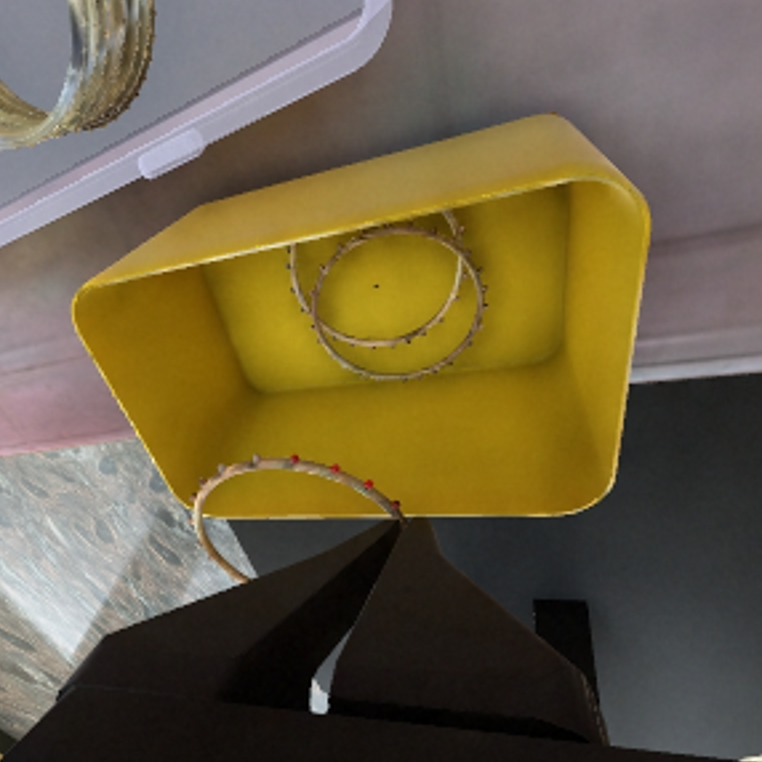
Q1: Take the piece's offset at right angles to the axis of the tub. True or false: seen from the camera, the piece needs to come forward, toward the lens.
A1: True

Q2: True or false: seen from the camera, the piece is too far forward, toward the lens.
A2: False

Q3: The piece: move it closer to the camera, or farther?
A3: Closer
